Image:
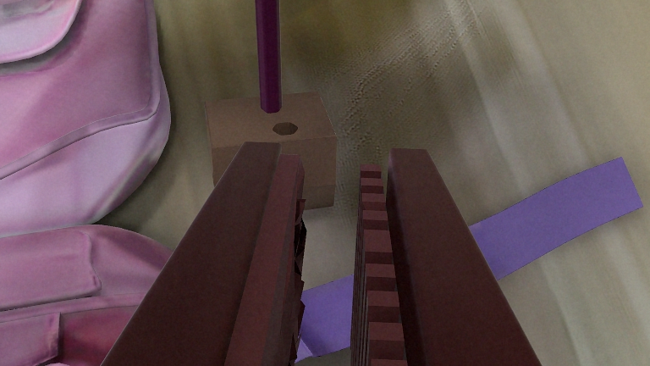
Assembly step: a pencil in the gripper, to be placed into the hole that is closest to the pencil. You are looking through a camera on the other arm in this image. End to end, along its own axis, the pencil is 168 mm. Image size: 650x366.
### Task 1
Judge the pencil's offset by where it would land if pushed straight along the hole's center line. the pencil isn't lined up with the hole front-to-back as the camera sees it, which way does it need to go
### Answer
back, away from the camera
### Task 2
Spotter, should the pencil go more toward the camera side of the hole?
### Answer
No
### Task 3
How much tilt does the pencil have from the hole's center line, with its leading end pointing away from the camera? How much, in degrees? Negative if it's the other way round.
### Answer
9
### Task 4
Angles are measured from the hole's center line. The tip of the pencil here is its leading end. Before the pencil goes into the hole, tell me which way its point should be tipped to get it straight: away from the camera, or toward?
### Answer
Toward
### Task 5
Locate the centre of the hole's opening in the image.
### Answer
(285, 128)
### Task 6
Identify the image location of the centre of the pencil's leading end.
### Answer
(271, 107)
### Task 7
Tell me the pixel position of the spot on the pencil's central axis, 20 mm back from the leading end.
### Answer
(269, 63)
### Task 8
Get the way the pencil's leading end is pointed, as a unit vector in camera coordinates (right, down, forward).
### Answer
[-0.02, 0.72, 0.69]
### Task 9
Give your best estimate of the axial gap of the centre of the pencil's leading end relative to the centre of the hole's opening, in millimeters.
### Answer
13.7
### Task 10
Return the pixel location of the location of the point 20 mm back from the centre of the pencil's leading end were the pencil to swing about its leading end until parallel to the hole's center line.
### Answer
(269, 59)
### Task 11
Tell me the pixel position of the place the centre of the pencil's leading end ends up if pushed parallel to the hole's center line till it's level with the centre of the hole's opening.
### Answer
(272, 138)
